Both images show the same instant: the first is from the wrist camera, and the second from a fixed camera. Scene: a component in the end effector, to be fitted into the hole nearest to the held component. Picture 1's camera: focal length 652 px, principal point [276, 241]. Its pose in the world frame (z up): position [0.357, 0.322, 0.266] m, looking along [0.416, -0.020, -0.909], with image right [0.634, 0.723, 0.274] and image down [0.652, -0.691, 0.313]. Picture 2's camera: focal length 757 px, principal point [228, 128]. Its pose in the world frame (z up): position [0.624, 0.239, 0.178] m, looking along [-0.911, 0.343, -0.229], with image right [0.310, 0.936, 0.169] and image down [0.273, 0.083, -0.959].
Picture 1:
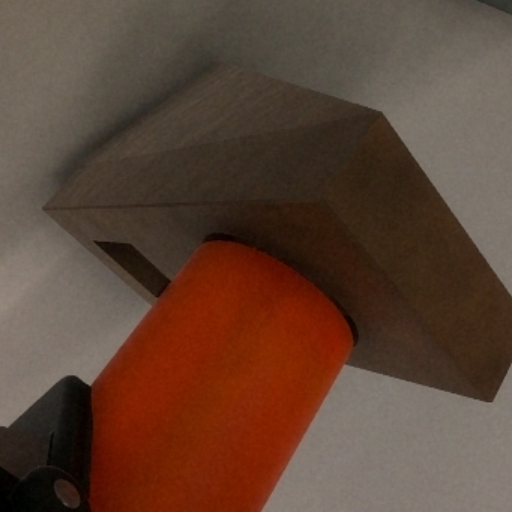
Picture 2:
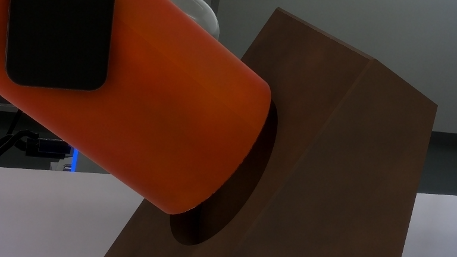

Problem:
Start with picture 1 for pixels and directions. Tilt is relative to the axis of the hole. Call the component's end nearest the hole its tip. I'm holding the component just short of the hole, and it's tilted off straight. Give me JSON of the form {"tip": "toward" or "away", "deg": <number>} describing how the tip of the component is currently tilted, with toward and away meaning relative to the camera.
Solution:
{"tip": "away", "deg": 7}
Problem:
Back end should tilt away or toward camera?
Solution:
away
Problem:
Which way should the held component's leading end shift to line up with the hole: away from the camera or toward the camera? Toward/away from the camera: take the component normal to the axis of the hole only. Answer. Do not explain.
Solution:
away
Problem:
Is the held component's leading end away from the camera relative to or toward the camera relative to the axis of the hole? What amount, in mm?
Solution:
toward, 4 mm
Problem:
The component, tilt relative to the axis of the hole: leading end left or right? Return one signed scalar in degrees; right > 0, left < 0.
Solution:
-1
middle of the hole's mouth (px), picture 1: [277, 293]
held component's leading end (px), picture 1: [271, 303]
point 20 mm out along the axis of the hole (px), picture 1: [233, 358]
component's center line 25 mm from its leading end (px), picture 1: [215, 387]
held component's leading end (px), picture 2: [213, 145]
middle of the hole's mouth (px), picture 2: [220, 166]
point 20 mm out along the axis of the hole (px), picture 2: [162, 132]
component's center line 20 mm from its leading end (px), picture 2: [158, 102]
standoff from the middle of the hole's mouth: 4 mm
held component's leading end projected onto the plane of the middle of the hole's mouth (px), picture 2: [226, 153]
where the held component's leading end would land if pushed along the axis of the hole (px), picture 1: [280, 289]
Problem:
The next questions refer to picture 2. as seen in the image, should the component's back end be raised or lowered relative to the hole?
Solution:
it should be lowered.
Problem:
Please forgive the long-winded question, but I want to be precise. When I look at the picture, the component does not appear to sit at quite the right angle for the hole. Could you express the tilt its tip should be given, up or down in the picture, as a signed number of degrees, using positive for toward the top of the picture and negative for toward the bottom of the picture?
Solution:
+6°
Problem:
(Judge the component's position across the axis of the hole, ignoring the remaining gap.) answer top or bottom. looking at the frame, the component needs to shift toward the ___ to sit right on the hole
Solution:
bottom
